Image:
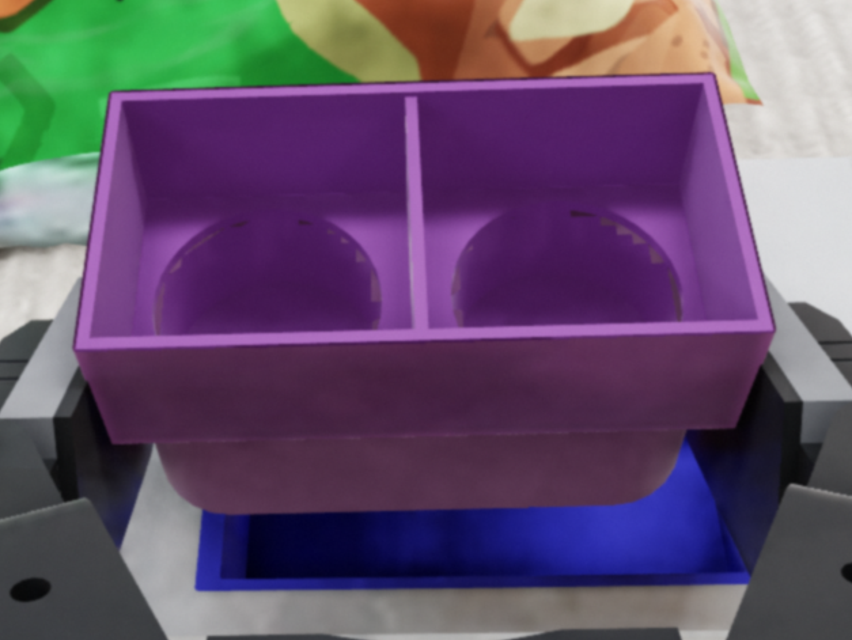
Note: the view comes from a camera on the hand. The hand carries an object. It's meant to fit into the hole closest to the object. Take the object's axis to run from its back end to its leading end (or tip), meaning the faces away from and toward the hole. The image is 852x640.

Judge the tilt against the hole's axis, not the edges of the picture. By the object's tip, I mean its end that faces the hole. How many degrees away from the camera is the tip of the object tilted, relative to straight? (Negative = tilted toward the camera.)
6°
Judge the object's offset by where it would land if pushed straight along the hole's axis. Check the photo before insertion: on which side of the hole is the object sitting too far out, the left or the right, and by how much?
The left, 9 mm
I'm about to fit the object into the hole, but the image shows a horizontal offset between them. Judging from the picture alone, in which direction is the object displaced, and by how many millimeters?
Left, 9 mm.
